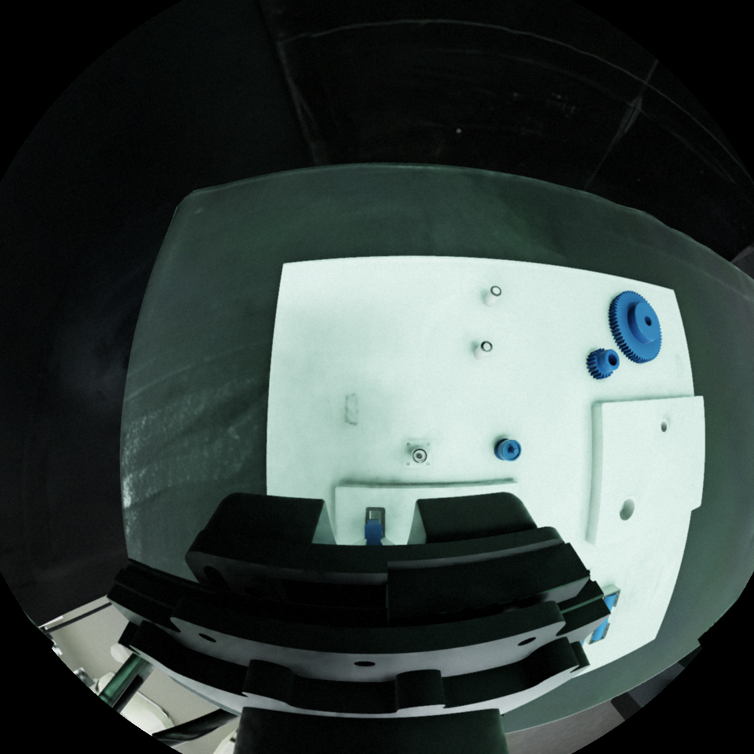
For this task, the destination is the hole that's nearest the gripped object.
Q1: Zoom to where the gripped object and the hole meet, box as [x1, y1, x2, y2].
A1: [310, 480, 410, 580]
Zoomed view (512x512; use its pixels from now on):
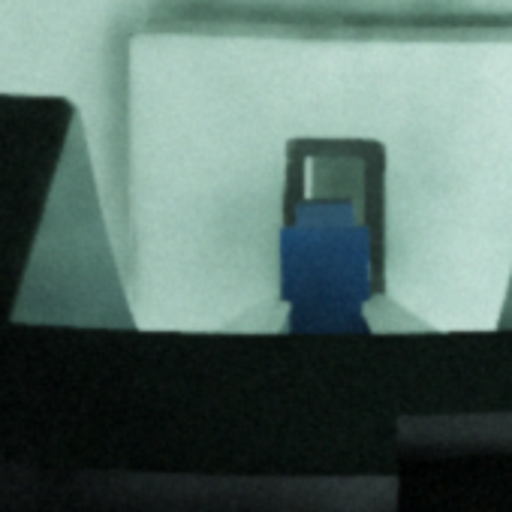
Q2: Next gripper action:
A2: Tilt the gripped object's rear end 7° left and 7° to the near side, pivoting on its leading end. Shift the gripped object 1.8 mm to the near side. Then push it straight in.
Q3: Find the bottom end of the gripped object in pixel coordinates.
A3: [326, 266]
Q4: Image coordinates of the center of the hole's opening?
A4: [334, 231]
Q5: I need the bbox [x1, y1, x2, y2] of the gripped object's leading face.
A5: [296, 198, 355, 332]
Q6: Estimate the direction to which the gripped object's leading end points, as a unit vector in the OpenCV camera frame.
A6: [-0.01, 0.04, 1.00]
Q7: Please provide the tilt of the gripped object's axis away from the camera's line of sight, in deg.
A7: 28
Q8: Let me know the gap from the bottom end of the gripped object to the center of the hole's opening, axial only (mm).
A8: 8.2
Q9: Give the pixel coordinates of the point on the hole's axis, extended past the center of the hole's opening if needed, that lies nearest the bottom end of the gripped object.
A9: [328, 252]
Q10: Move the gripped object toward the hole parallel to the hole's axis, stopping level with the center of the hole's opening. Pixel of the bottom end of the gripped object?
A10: [332, 244]
